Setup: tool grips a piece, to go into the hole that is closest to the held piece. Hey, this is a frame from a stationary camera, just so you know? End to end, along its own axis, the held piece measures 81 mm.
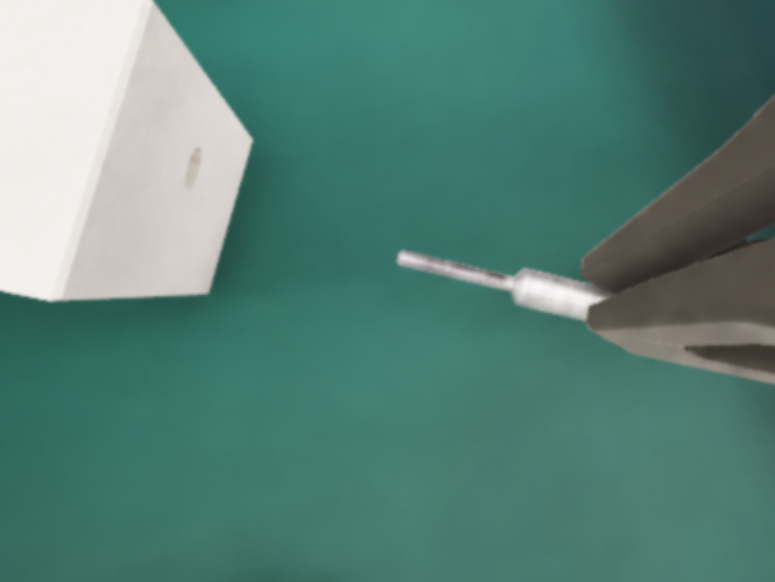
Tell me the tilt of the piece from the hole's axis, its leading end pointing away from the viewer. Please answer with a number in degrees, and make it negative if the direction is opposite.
1
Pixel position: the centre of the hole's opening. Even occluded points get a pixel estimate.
(193, 168)
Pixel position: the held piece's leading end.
(397, 256)
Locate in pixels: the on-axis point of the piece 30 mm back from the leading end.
(585, 302)
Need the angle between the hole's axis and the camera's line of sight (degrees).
77°
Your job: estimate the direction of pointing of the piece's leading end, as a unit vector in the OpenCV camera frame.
[-0.94, -0.24, -0.24]
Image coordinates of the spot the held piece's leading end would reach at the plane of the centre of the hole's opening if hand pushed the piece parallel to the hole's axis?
(184, 203)
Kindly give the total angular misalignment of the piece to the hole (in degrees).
1°
